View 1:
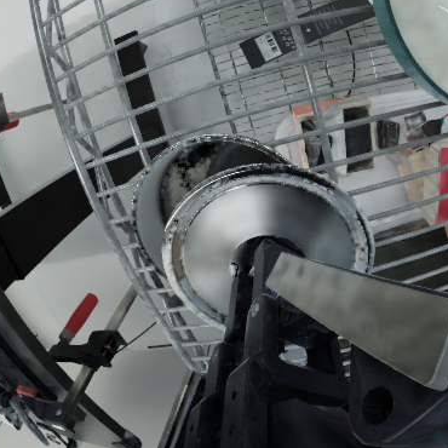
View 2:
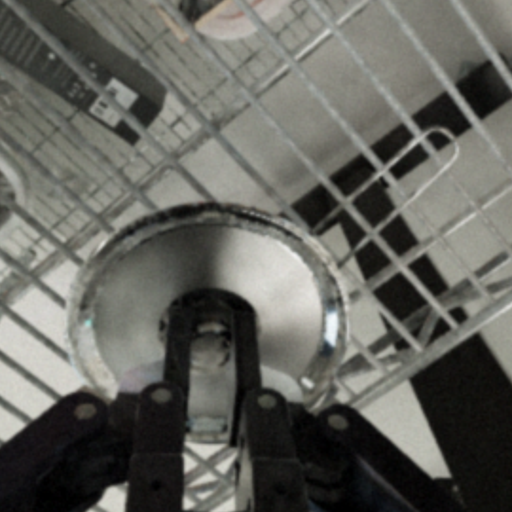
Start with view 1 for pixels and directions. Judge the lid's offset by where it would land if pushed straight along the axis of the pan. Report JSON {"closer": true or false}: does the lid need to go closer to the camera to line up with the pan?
{"closer": true}

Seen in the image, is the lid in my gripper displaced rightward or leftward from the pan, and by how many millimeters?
Rightward, 24.3 mm

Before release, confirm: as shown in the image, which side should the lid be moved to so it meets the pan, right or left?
Left
